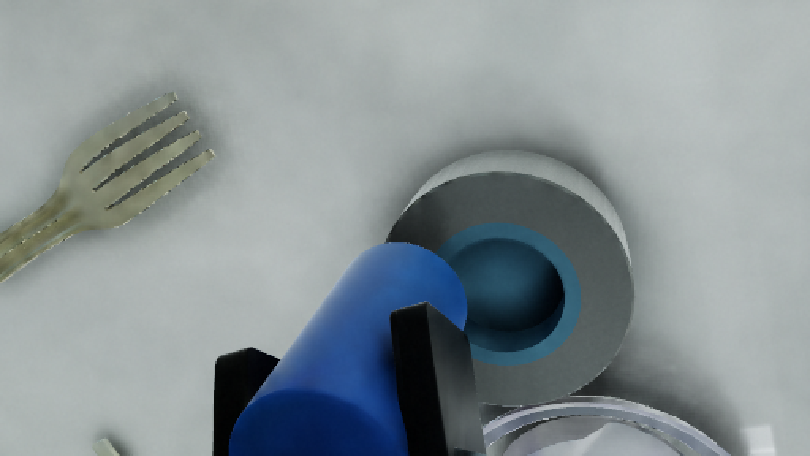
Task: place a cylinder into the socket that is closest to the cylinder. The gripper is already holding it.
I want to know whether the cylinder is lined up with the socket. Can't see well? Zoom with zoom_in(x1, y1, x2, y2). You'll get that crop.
zoom_in(190, 36, 610, 456)
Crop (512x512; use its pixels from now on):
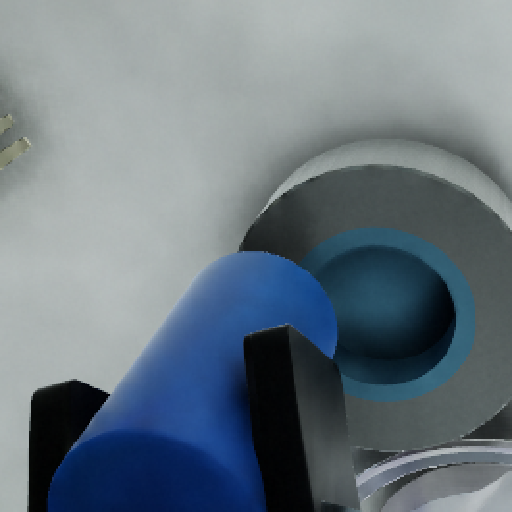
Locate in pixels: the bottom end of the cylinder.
(258, 324)
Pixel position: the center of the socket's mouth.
(378, 317)
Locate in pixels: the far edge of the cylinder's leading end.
(236, 388)
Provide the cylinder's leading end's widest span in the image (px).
159 px
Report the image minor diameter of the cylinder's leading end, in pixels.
138 px
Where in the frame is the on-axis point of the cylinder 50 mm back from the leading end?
(175, 486)
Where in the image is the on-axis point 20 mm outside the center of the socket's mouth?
(367, 364)
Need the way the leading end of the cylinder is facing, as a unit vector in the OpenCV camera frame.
[0.22, -0.34, 0.91]
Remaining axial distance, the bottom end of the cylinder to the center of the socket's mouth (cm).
1.60 cm
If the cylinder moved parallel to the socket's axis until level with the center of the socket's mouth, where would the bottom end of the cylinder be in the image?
(276, 291)
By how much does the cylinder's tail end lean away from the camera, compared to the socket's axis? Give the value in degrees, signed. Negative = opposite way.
1
